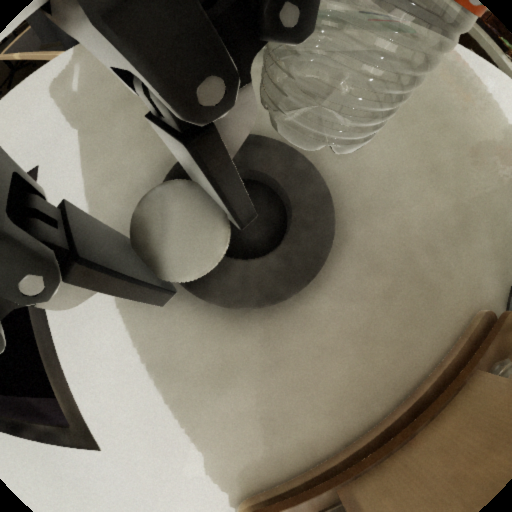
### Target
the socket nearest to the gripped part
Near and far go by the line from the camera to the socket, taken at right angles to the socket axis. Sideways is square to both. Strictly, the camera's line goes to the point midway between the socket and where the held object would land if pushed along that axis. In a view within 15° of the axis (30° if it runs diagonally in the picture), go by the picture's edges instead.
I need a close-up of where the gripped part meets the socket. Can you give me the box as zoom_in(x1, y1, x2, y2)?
zoom_in(90, 100, 390, 400)
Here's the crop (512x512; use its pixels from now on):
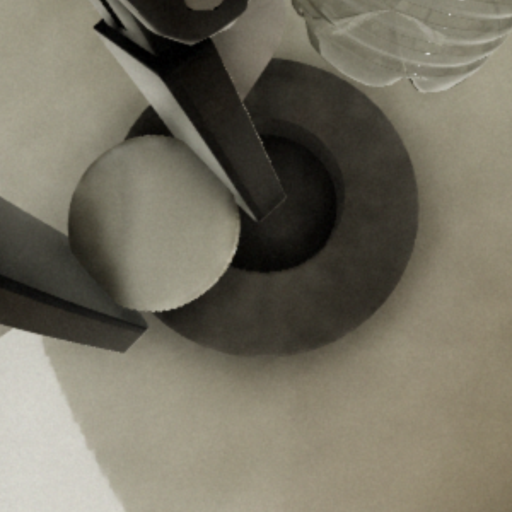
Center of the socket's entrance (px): [264, 190]
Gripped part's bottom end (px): [163, 226]
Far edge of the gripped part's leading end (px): [138, 157]
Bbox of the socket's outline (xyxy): [182, 117, 344, 272]
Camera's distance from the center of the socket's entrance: 8.6 cm
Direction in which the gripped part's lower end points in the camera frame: [-0.10, -0.05, 0.99]
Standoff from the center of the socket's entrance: 5.6 mm
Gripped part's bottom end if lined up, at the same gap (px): [264, 182]
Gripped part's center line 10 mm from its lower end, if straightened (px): [151, 214]
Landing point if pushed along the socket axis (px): [169, 231]
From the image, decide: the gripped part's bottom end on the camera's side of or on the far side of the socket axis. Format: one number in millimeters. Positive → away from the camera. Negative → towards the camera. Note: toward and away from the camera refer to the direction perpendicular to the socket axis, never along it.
-0.8
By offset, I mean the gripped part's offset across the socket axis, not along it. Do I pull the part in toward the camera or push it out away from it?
Push it out away from the camera, 0.8 mm.
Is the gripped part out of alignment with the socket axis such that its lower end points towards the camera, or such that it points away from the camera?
Away
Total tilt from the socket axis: 9.5°
